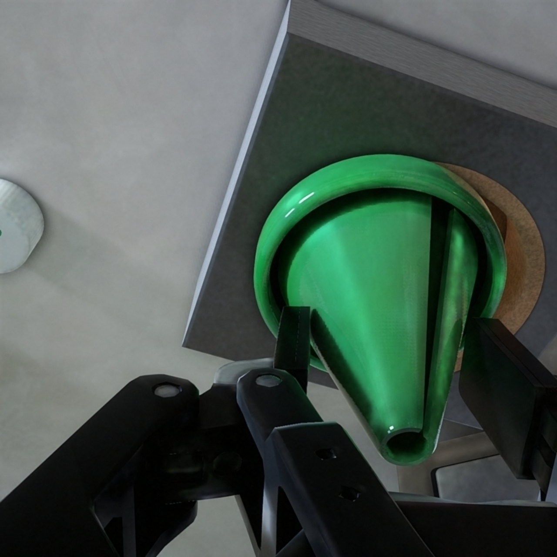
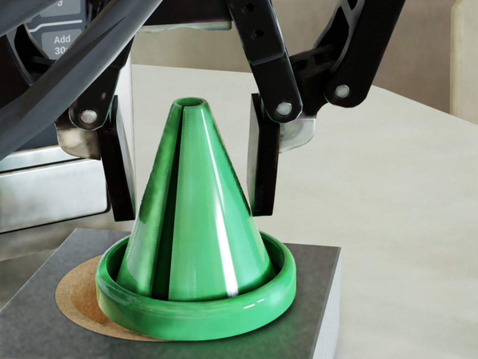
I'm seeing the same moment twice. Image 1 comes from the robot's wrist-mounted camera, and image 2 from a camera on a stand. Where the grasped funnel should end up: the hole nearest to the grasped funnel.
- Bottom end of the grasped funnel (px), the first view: (375, 266)
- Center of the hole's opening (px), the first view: (403, 284)
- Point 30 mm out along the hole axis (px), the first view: (415, 352)
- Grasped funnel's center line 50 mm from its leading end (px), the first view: (396, 383)
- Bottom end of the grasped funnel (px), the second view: (196, 289)
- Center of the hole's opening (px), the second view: (169, 287)
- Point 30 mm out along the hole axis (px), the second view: (167, 208)
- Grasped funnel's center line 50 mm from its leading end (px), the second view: (191, 156)
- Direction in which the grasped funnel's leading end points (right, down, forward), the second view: [0.02, 0.93, 0.38]
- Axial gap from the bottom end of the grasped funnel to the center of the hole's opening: 2 mm
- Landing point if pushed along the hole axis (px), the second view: (196, 294)
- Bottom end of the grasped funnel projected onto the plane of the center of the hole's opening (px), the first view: (375, 262)
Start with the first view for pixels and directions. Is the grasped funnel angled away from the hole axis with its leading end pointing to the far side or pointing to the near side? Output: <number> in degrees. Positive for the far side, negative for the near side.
2.4
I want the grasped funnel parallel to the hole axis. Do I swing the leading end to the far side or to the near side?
Near side
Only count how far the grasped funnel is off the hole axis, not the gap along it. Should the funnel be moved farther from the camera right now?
Yes
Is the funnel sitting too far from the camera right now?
No
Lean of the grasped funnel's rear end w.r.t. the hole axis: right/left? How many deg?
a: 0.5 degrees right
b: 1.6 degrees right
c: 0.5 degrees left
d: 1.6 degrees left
b
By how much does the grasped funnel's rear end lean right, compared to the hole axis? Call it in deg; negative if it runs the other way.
1.6
